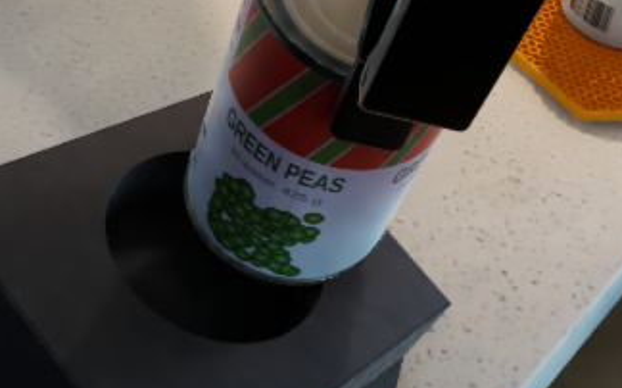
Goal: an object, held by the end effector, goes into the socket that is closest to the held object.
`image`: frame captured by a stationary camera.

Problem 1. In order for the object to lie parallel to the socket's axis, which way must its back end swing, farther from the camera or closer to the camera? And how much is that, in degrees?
Farther, 12.6°

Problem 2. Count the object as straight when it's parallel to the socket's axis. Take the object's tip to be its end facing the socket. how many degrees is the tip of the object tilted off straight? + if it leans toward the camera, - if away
-12.6°

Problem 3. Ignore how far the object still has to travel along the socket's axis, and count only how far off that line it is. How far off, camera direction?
25.9 mm too far from the camera.

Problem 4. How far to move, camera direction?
25.9 mm toward the camera.

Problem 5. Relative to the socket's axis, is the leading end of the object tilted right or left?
Right

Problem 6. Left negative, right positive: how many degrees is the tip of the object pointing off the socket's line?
7.3°
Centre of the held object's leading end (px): (289, 192)
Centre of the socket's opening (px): (220, 241)
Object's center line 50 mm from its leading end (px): (325, 112)
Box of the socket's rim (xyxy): [105, 151, 324, 343]
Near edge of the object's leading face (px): (238, 270)
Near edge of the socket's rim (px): (163, 318)
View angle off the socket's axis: 43.3°
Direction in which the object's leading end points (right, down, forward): [-0.38, 0.63, 0.68]
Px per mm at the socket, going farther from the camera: 2.2
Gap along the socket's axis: 12.9 mm
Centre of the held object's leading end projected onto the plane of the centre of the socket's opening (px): (274, 213)
